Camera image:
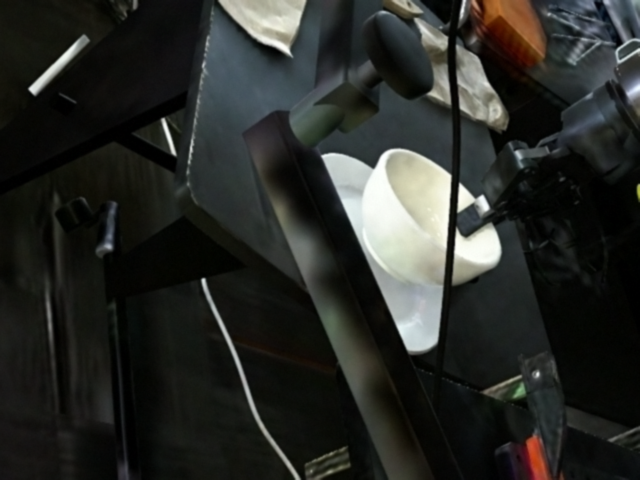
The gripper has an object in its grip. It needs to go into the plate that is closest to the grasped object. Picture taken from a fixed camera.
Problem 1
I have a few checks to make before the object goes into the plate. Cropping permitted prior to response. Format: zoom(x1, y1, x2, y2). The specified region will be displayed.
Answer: zoom(240, 90, 630, 480)
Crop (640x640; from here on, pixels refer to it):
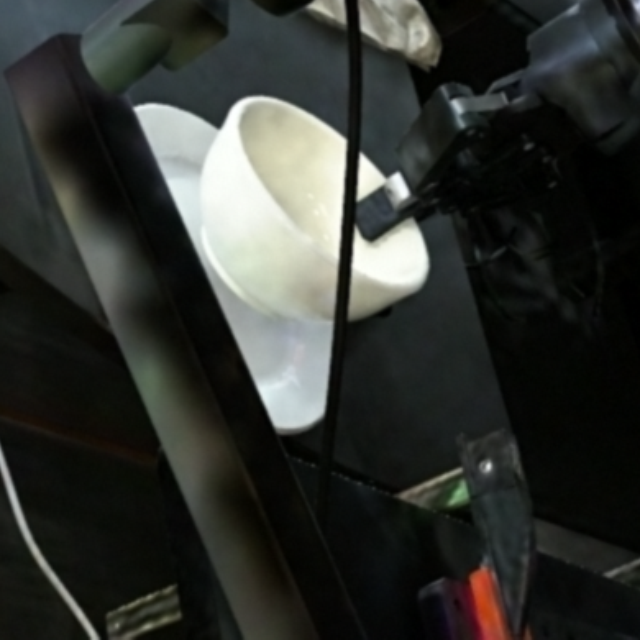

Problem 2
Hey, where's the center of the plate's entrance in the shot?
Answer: [229, 263]

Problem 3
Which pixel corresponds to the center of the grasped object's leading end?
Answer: [254, 269]

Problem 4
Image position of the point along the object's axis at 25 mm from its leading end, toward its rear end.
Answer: [285, 238]

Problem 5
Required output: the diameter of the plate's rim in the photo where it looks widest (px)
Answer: 343

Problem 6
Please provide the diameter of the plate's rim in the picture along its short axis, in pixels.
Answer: 166

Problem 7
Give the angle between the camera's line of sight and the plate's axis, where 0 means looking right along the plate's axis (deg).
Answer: 61

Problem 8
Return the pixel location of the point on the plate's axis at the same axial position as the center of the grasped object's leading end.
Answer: [243, 254]

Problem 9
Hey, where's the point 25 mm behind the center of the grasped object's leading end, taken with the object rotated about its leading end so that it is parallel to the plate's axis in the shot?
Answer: [291, 248]

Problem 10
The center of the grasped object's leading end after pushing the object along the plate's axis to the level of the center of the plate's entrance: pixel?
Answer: [239, 277]

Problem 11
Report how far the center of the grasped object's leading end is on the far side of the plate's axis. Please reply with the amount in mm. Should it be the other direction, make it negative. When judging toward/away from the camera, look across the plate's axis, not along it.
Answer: 2.2

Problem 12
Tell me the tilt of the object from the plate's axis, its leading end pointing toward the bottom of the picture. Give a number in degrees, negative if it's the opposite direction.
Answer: 14

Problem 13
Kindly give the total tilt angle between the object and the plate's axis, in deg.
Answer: 14
